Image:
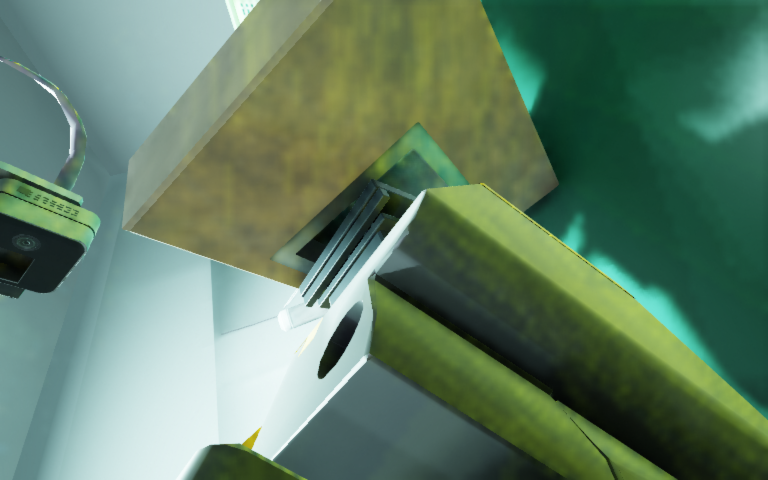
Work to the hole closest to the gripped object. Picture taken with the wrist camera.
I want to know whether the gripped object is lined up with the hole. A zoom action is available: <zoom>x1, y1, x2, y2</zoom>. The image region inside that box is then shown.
<zoom>230, 30, 600, 400</zoom>
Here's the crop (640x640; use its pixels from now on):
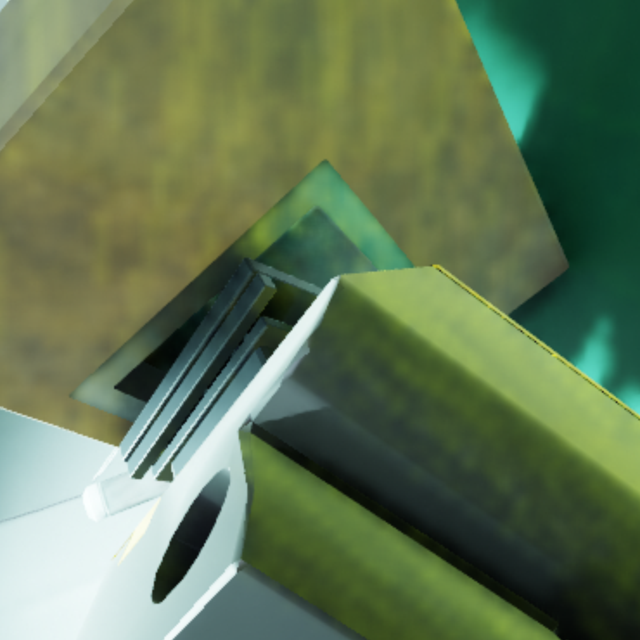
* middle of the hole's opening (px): [288, 355]
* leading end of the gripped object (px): [279, 386]
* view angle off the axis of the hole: 53 degrees
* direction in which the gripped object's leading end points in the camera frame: [-0.33, -0.65, 0.68]
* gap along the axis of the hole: 4 mm
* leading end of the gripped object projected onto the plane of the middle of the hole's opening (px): [271, 371]
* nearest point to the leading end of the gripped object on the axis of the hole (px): [297, 370]

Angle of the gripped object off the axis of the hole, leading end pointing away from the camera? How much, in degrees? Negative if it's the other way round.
5

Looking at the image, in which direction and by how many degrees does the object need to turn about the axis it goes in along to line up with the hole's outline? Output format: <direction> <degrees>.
clockwise 16

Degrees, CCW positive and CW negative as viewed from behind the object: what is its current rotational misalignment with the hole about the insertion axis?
16°

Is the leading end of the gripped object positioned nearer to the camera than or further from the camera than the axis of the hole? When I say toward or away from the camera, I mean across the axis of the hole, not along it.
further

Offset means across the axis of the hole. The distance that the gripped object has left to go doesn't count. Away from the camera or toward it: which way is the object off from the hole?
away

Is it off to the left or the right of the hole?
left

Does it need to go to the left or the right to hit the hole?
right

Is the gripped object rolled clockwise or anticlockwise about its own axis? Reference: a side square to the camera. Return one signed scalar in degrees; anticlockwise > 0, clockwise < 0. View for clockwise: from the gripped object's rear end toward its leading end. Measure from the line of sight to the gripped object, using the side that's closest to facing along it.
36
